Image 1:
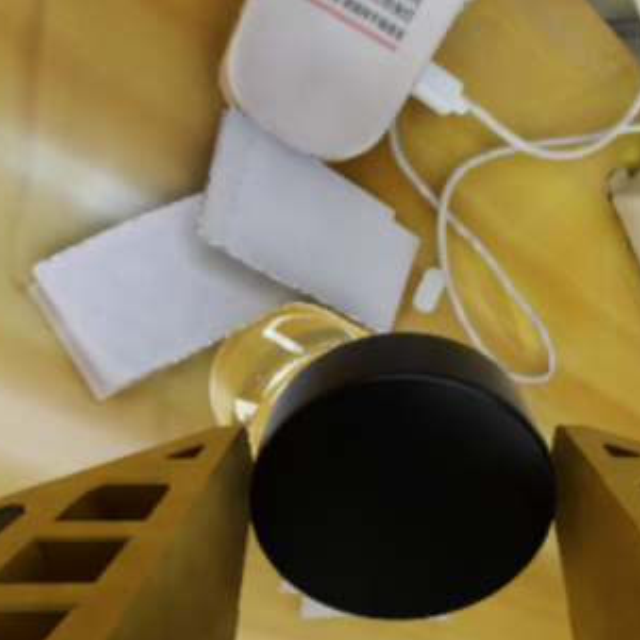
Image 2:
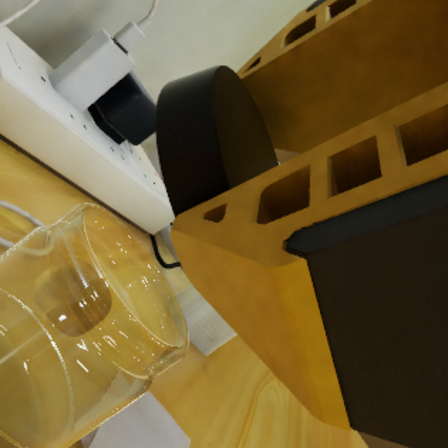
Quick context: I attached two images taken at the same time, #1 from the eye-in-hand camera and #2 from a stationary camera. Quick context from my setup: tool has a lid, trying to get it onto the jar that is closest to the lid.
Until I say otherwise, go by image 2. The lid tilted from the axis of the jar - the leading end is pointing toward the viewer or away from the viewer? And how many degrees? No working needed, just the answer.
Away, 15 degrees

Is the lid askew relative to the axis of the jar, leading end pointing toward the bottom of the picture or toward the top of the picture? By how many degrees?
Up, 21 degrees

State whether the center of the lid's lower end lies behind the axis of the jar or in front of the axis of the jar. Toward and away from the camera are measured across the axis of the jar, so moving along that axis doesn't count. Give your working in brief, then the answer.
Image 2: leading end at (201, 181), jar at (136, 273)
Image 1: leading end at (398, 455), jar at (349, 445)
Let g be the gap along the axis, d the offset away from image 2's camera, and s the offset downward in image 2
s ≈ -8.4 mm
In image 2 it looks 25.1 mm out along the axis: 0.96 g + 0.29 d + 0.01 s = 25.1
In image 1 it looks 7.4 mm out along the axis: 0.51 g + 0.76 d + 0.41 s = 7.4
Solving: g = 27.5 mm, d = -4.2 mm
So: In front

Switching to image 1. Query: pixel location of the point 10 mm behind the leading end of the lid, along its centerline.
(402, 495)

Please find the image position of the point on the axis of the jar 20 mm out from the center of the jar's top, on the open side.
(384, 484)

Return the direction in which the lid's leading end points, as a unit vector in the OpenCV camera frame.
[-0.02, -0.40, 0.92]

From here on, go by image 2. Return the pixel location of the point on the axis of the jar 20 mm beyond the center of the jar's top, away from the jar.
(199, 226)

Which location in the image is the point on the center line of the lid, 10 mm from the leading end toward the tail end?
(240, 171)

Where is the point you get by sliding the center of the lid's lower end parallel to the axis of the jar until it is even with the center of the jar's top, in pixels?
(112, 248)

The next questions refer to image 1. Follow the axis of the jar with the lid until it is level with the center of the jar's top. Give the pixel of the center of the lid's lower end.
(346, 405)
